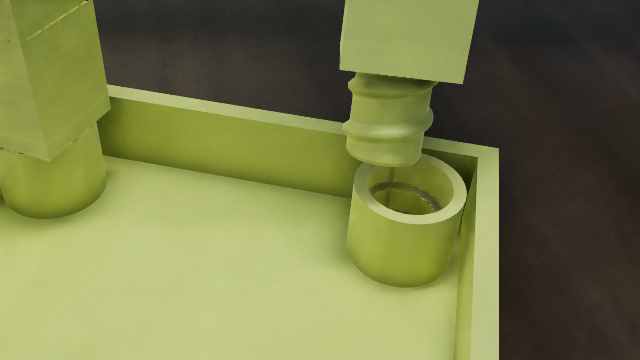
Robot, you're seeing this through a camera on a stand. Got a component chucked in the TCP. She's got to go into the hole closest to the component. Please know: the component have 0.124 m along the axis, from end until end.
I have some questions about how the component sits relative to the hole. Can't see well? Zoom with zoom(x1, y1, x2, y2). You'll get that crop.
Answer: zoom(200, 0, 550, 350)
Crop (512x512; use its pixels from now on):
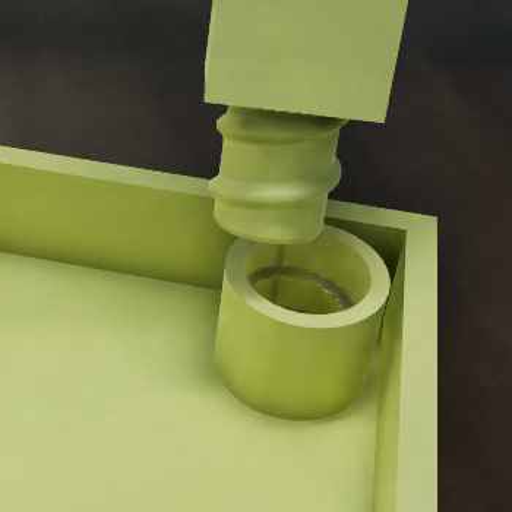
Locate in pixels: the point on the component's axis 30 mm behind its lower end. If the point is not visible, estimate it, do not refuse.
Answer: (292, 65)
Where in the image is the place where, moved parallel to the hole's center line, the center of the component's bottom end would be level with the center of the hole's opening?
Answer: (261, 266)
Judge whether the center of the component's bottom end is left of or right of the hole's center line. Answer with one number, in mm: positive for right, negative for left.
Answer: -8.8
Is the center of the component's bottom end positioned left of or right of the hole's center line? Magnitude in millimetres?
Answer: left, 8.8 mm
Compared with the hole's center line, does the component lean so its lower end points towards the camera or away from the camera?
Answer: towards
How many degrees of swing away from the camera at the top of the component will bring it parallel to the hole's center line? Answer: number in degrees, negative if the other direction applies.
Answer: -17
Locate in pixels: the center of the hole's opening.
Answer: (307, 270)
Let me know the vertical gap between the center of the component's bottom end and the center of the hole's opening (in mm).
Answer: 10.3 mm
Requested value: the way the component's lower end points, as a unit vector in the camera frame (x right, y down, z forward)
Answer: [-0.11, 0.92, 0.39]
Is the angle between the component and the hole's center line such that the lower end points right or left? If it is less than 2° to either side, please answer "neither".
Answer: neither
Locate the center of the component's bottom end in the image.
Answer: (267, 224)
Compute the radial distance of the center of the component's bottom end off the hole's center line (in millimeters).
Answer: 8.9 mm
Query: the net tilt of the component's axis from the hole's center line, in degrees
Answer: 17°
